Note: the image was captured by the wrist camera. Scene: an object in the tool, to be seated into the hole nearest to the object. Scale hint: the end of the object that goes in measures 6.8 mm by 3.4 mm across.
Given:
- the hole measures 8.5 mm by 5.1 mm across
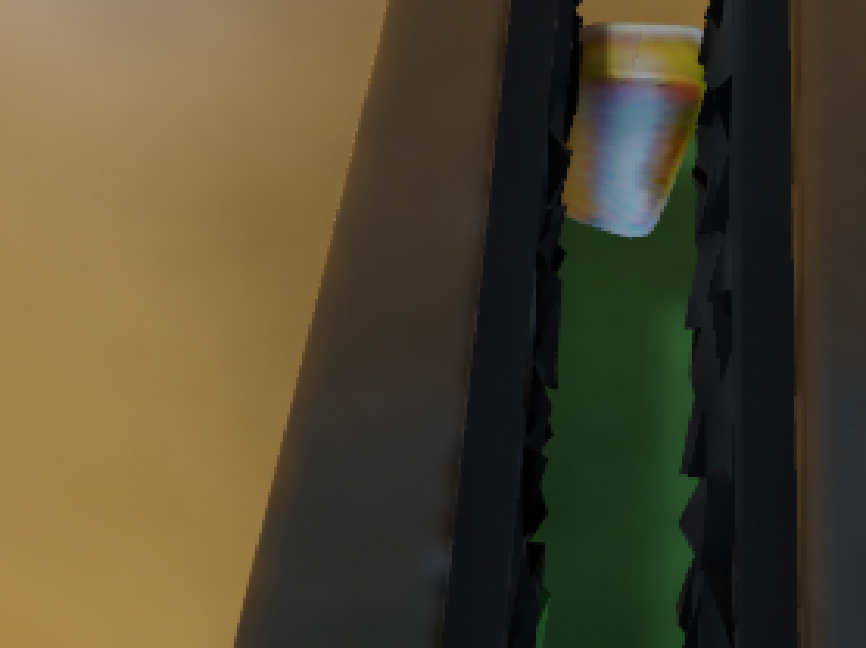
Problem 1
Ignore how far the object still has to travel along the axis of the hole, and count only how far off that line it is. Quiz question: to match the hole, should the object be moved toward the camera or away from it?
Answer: Toward it
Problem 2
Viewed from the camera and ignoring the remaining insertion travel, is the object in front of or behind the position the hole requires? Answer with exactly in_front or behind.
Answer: behind
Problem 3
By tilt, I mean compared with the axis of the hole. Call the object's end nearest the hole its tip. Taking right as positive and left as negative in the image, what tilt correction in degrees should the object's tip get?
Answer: -4°
